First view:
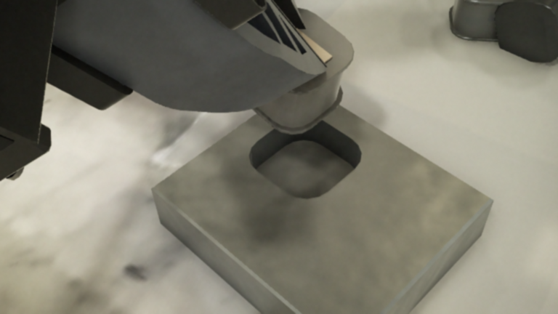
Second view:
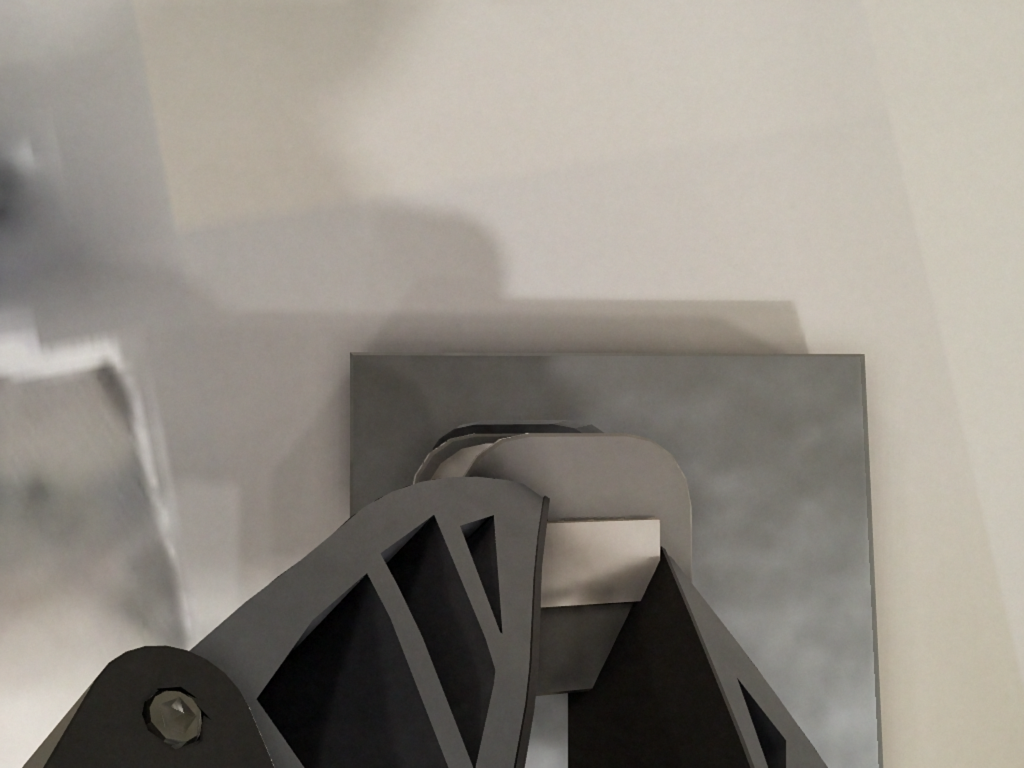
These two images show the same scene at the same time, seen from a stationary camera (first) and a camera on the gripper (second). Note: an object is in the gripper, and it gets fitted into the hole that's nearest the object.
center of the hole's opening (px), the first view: (305, 154)
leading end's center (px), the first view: (290, 92)
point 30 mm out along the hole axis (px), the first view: (305, 85)
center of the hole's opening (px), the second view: (527, 526)
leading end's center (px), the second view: (515, 543)
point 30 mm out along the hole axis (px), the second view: (566, 539)
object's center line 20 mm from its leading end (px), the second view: (580, 562)
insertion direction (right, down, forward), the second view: [-0.14, 0.09, 0.99]
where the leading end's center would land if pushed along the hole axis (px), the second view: (491, 532)
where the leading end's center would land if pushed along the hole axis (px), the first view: (291, 147)
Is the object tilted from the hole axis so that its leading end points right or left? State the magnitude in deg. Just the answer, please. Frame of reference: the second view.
left, 11°
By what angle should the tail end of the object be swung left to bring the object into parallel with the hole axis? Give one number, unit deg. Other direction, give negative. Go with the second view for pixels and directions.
11
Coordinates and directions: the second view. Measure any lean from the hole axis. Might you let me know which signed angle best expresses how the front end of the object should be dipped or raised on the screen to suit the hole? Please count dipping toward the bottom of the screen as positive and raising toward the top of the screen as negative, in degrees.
+2°
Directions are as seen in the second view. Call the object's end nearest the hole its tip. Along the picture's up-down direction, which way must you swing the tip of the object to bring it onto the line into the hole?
Downward
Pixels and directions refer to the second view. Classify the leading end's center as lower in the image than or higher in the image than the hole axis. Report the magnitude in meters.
lower, 0.001 m
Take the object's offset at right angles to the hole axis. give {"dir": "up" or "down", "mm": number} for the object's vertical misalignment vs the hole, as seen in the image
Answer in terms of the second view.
{"dir": "down", "mm": 1}
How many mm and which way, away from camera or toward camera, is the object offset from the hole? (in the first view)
3 mm away from the camera.
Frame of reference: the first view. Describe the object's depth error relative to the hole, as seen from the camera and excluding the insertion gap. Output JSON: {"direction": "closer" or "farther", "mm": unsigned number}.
{"direction": "farther", "mm": 3}
